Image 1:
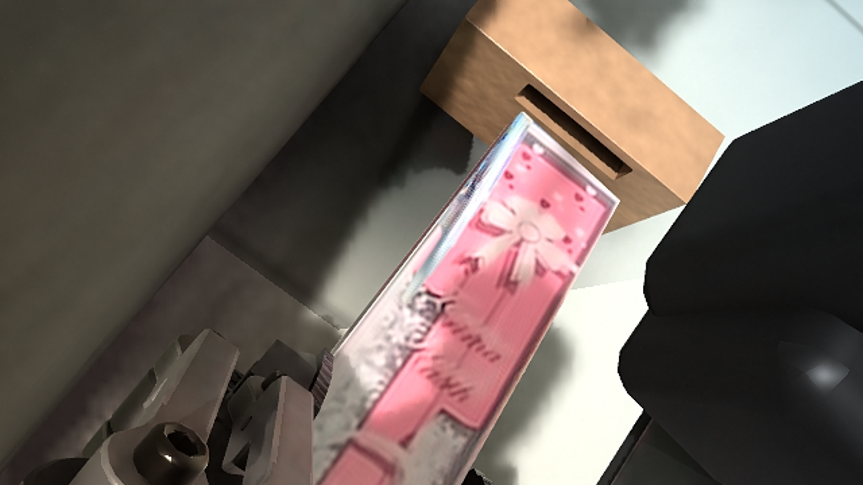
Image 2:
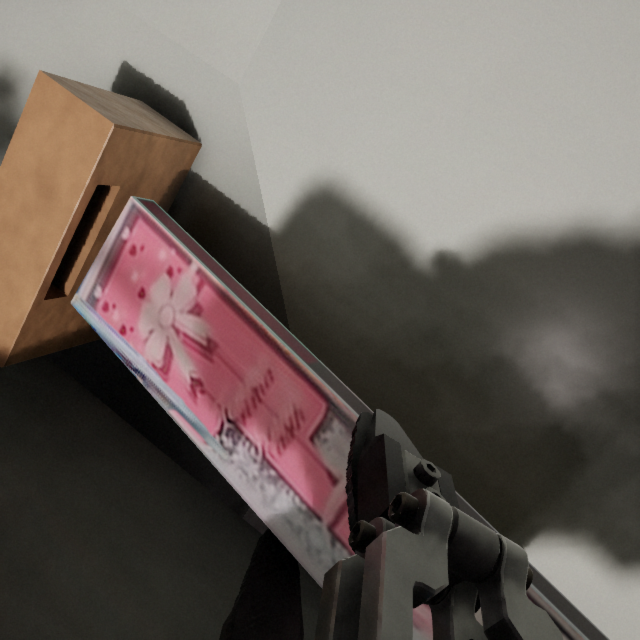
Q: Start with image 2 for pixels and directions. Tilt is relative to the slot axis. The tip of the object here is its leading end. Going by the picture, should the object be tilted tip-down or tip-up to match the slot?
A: tip-down
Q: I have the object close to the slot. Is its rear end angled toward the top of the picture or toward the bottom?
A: Bottom
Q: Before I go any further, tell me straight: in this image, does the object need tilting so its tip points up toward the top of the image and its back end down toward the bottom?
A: No
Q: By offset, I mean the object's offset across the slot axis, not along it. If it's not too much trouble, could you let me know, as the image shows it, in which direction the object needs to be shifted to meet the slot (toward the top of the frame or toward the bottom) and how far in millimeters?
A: Toward the bottom of the frame, 4.3 mm
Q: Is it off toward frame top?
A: Yes
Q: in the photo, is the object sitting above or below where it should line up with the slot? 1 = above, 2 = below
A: 1
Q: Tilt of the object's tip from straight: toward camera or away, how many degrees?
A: Away, 8°
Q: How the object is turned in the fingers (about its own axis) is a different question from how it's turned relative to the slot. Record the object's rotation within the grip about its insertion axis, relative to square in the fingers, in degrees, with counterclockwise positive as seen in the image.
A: -2°
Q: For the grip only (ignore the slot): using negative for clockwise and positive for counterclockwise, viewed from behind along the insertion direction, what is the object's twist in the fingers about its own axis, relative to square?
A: -2°
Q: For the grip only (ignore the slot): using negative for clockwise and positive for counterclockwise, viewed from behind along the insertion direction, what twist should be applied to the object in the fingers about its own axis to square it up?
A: 2°
